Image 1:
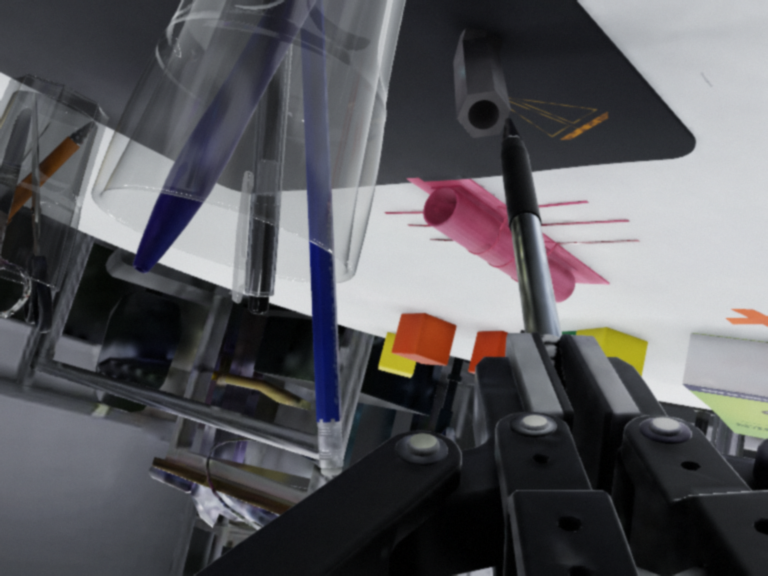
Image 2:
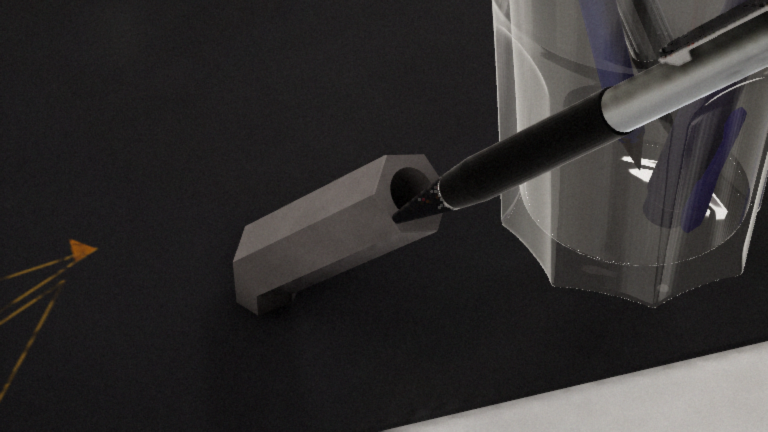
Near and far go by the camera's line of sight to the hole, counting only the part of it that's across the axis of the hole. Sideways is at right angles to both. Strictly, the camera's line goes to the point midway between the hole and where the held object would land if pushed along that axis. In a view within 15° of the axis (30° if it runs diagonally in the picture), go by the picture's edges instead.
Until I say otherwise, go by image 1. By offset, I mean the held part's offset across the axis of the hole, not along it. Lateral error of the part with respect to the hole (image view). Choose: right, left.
Right
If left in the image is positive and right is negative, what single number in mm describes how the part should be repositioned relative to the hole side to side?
+8 mm
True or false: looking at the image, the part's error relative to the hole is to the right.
True
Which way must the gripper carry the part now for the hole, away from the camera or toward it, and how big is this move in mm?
Toward the camera, 3 mm.
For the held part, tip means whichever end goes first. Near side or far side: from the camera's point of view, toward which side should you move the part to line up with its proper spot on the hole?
Near side
